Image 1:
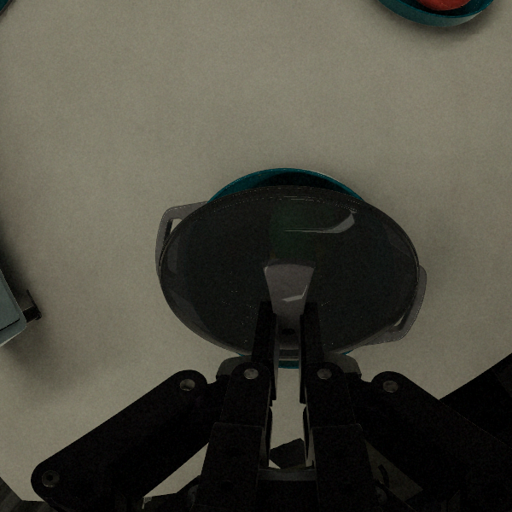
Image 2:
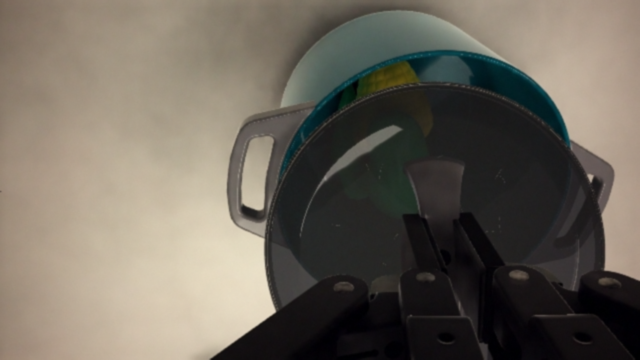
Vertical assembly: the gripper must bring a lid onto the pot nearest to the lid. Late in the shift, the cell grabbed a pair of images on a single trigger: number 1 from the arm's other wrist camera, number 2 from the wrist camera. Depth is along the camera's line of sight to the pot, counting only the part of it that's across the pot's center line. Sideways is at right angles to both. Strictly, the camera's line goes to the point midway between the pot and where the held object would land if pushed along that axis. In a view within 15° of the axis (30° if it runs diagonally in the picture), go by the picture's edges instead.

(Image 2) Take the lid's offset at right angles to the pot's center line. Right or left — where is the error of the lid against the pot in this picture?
Left
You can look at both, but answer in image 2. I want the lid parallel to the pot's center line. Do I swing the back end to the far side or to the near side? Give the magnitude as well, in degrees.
Far side, 30 deg
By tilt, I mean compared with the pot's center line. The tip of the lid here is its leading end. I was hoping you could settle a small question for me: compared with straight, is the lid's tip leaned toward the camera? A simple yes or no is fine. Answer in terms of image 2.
No
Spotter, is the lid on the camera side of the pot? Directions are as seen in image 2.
No
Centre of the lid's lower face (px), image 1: [288, 293]
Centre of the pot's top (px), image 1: [285, 279]
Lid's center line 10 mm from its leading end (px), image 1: [288, 312]
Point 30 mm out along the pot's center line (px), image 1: [276, 302]
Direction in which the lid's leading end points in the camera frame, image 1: [0.00, -0.63, 0.78]
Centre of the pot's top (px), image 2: [425, 197]
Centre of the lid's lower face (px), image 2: [431, 249]
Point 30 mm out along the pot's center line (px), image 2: [448, 244]
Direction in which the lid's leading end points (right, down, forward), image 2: [0.04, 0.00, 1.00]
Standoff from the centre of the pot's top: 27.4 mm
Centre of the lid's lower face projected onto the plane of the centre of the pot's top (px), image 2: [412, 206]
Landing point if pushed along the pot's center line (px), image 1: [294, 273]
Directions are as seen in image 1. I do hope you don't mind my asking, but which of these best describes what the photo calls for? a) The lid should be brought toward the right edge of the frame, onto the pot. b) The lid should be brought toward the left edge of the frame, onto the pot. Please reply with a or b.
b
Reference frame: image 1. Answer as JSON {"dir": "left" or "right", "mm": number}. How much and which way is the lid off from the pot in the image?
{"dir": "right", "mm": 3.8}
